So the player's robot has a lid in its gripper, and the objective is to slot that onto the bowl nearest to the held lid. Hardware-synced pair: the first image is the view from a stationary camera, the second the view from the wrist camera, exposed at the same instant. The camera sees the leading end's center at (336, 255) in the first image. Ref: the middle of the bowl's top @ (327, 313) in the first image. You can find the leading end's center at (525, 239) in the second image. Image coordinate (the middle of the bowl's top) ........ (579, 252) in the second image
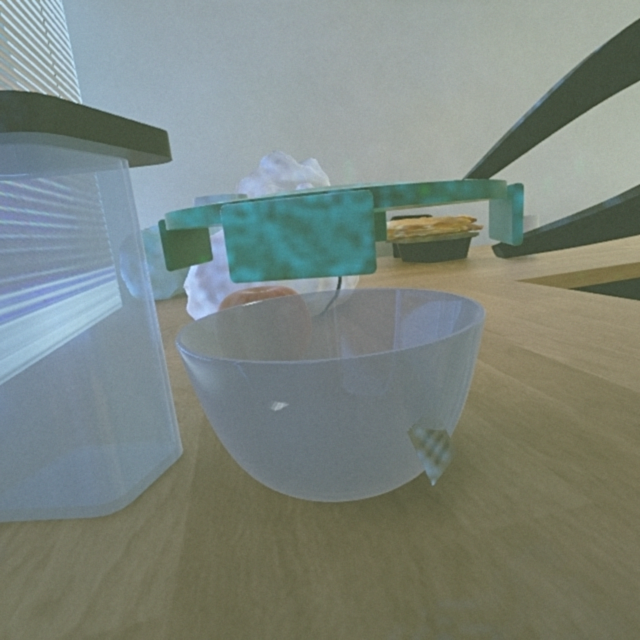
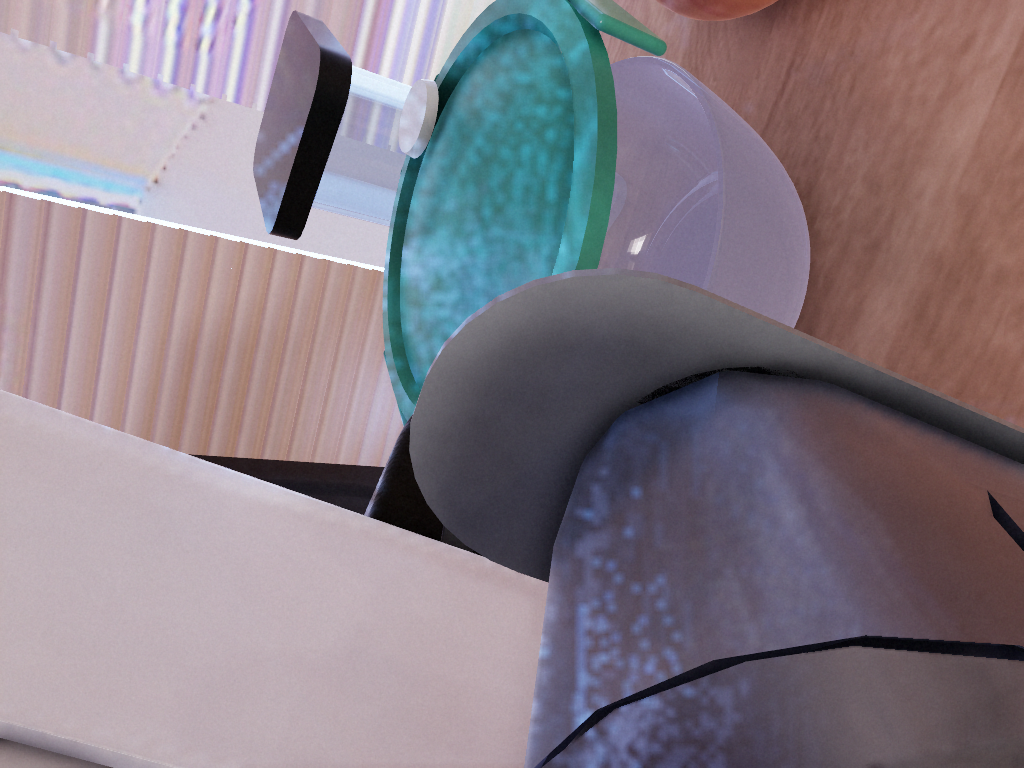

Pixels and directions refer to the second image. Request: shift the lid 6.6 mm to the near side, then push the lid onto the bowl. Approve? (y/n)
No. That move goes the wrong way. Move the lid 6.6 mm to the far side. Then slide it straight on.
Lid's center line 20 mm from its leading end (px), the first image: (332, 210)
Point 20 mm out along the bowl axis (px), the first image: (324, 271)
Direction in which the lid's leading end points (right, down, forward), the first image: [0.09, 0.97, 0.24]
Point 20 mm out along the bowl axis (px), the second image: (533, 240)
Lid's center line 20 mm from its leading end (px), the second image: (473, 226)
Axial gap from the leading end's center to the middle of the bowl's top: 26.7 mm
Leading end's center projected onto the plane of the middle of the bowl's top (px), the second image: (589, 256)
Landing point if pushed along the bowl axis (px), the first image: (341, 311)
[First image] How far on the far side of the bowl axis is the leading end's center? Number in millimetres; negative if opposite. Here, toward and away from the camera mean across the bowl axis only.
1.6
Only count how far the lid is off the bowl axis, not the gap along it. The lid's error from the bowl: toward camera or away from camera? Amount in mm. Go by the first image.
Away from camera, 1.6 mm.
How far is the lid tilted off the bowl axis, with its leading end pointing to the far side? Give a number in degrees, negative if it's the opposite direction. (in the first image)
1
